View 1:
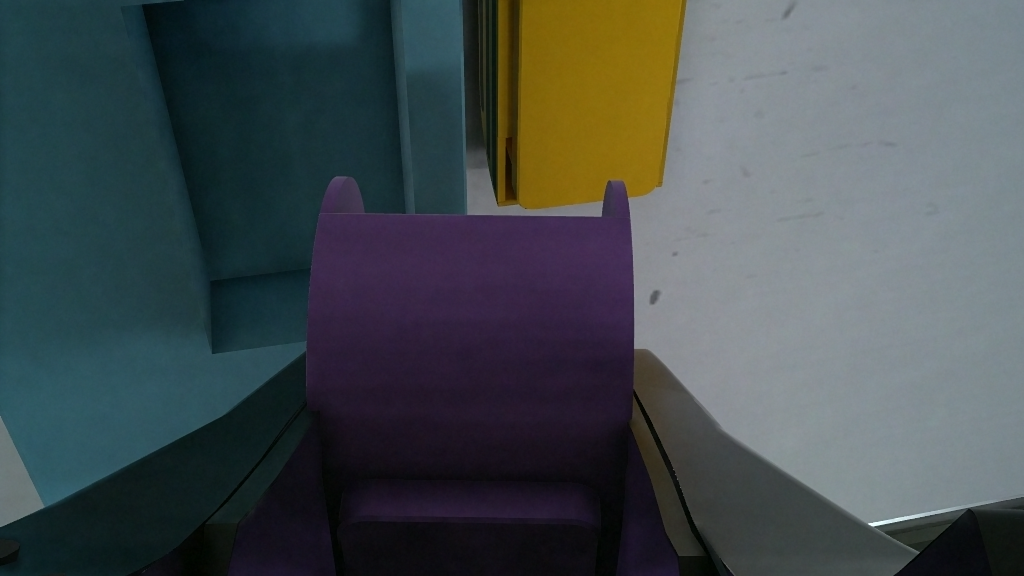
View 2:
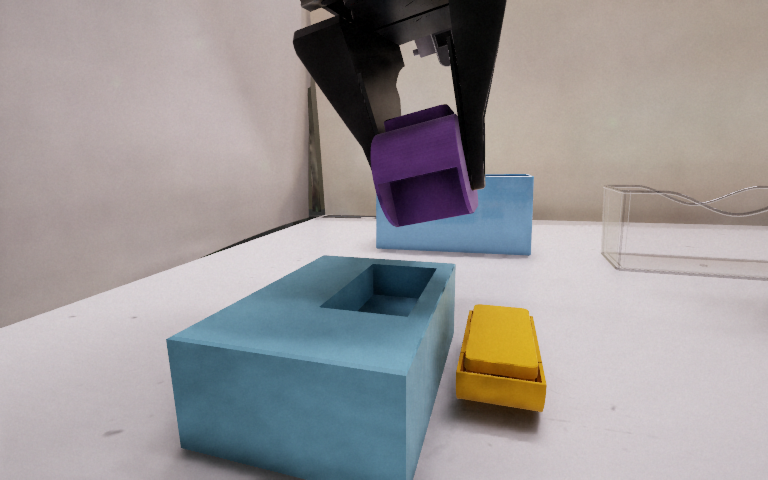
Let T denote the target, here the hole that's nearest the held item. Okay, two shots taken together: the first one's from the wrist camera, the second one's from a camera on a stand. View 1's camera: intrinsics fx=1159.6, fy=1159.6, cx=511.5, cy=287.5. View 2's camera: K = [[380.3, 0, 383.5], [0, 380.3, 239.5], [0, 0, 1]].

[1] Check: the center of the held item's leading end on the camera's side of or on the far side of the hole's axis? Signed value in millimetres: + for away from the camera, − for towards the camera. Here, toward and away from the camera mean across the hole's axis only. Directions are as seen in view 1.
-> -1.9
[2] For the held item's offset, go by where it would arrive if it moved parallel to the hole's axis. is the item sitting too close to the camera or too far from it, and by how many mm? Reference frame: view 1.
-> too close to the camera, 1.9 mm
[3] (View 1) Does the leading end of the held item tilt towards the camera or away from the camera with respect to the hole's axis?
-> away
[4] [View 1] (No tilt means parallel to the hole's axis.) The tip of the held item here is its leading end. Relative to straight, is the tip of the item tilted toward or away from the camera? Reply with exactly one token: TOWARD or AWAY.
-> AWAY
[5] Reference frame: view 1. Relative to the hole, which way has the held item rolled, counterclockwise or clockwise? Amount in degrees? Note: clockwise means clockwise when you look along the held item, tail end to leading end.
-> 0 deg
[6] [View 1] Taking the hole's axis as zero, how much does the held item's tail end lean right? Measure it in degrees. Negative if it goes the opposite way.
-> -12
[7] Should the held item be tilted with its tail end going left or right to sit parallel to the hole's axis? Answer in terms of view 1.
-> right
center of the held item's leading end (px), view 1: (484, 306)
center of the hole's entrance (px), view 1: (294, 189)
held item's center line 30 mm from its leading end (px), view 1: (475, 492)
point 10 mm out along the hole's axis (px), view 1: (298, 233)
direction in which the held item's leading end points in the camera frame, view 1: [0.02, -0.70, 0.72]
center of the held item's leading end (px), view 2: (439, 216)
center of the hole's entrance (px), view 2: (386, 284)
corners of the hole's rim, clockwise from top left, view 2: (318, 307), (372, 263), (437, 268), (407, 316)
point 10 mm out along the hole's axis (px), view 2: (386, 264)
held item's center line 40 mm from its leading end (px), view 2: (421, 123)
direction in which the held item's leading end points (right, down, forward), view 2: [0.21, 0.97, 0.12]
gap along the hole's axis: 32.4 mm
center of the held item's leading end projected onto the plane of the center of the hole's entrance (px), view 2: (438, 286)
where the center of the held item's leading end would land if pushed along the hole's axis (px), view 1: (446, 155)
